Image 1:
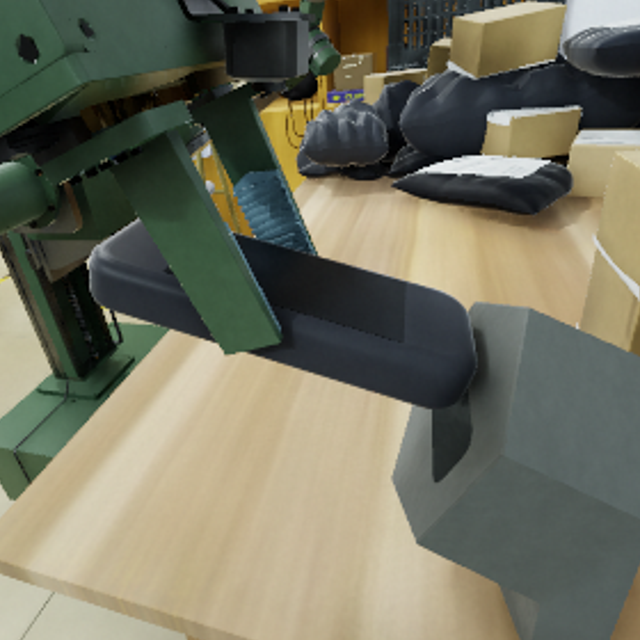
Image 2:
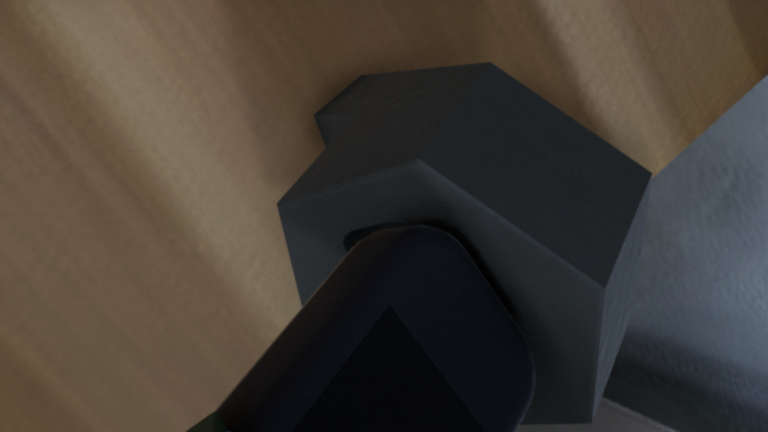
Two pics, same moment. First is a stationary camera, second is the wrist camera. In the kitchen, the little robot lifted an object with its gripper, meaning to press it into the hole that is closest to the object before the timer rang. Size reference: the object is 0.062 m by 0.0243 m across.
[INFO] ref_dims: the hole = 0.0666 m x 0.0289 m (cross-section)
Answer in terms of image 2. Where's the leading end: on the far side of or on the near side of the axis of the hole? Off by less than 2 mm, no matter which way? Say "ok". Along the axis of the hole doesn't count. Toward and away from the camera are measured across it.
near side
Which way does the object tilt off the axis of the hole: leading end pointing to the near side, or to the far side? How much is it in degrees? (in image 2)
near side, 8 deg
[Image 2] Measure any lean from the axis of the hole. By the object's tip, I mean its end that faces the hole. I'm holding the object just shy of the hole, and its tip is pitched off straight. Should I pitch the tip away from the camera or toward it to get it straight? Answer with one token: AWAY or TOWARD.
AWAY
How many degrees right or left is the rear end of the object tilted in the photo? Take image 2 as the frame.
4° left.
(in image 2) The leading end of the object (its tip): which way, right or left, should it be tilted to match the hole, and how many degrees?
Left, 4°
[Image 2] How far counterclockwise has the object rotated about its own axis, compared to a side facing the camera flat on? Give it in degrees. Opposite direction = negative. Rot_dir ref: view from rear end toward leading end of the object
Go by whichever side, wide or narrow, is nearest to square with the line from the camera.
-35
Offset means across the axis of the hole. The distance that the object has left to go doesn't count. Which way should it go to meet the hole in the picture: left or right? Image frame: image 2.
Left
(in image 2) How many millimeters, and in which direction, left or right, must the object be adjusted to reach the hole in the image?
6 mm, left
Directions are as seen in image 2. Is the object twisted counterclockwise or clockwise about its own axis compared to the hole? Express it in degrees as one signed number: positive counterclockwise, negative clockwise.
0
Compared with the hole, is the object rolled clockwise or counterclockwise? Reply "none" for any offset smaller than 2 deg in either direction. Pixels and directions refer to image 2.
none
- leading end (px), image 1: [466, 353]
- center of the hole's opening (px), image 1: [448, 406]
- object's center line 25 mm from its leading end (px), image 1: [407, 336]
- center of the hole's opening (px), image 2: [432, 314]
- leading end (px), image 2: [470, 290]
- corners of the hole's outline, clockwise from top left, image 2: [334, 235], [408, 216], [528, 391], [451, 395]
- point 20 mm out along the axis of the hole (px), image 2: [401, 364]
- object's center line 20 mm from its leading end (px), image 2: [431, 345]
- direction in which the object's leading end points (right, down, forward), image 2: [0.54, -0.65, 0.53]
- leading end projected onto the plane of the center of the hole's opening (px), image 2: [475, 280]
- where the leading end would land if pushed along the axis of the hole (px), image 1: [474, 357]
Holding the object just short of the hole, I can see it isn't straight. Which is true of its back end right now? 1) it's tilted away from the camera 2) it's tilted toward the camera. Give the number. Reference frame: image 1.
1
